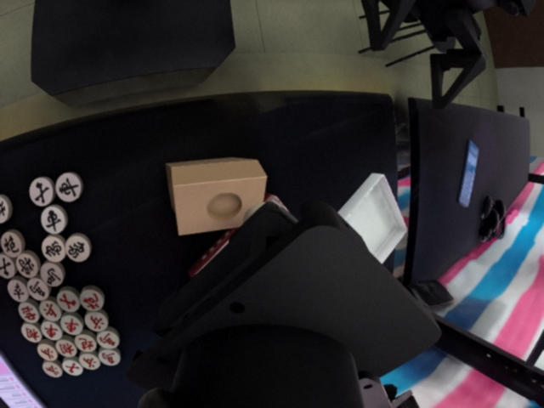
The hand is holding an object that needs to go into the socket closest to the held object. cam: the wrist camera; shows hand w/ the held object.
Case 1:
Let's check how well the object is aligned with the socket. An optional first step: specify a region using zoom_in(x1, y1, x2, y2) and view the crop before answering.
zoom_in(180, 140, 310, 270)
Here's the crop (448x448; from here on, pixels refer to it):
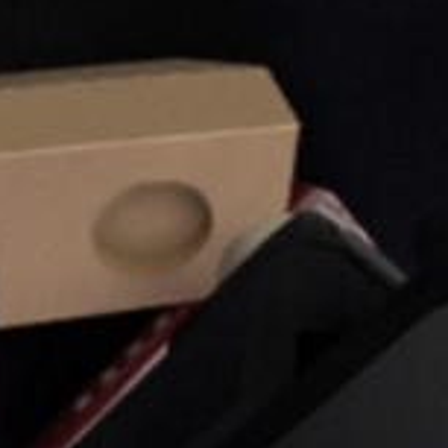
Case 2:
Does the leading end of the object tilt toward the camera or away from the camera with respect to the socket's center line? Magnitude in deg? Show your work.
Leading end at [286, 271]
10 mm back along its center line: [295, 305]
If it were straight, that would be at [304, 309]
The difference has a component of 6.0 px toward the camera
At about 3.66 px/mm, that's 6.0 / 3.66 = 1.6 mm
Its back end leans asin(1.6 / 10) = 9° that way, so its leading end points away from the camera
So: away, 9 degrees
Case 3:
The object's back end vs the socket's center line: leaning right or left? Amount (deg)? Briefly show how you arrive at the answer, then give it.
Leading end at [286, 271]
10 mm back along its center line: [295, 305]
If it were straight, that would be at [304, 309]
The difference has a component of 7.4 px left
At about 5.69 px/mm, that's 7.4 / 5.69 = 1.3 mm
Its back end leans asin(1.3 / 10) = 7° that way, so its leading end points right
So: left, 7 degrees
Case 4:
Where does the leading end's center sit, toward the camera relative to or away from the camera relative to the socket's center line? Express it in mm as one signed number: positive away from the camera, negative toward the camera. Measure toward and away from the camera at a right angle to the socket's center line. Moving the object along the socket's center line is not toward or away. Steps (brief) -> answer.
Leading end at [286, 271], socket at [152, 230]
Gap along the axis ≈ 37.6 mm
Pushed straight in, it lands at [230, 152]
Its miss has a component of 43.8 px toward the camera
Scale that way ≈ 3.49 px/mm
Offset = 43.8 / 3.49 = 12.6 mm
So: -12.6
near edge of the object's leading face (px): [268, 215]
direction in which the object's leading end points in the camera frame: [-0.18, -0.55, 0.81]
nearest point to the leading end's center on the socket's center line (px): [195, 355]
